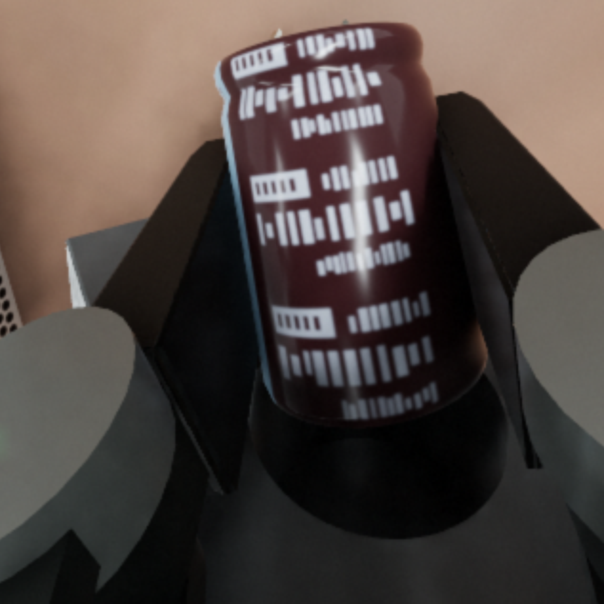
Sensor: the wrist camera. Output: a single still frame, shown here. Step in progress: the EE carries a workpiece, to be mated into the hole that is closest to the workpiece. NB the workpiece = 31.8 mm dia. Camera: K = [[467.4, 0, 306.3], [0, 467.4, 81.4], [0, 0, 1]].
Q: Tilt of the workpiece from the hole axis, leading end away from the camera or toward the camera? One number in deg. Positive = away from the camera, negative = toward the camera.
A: -15
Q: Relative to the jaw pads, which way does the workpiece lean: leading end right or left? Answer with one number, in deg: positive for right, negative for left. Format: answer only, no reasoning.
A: 0
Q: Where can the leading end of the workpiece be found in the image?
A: (374, 361)
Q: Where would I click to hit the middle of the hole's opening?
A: (373, 397)
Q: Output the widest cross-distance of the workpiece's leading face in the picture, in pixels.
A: 225 px
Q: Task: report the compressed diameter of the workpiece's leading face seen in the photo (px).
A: 116 px
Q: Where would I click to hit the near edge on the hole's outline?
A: (371, 537)
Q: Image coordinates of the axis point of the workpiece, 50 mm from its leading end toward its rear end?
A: (311, 26)
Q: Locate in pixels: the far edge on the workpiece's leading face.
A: (380, 315)
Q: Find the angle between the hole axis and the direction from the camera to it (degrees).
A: 46°
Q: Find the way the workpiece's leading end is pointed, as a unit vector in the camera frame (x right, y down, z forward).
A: [0.18, 0.98, -0.11]
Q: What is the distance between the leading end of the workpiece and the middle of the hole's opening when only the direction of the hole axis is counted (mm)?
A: 5.8 mm
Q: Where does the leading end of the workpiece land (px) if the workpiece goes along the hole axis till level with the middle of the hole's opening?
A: (374, 396)
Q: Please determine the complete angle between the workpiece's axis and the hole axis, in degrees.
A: 19°
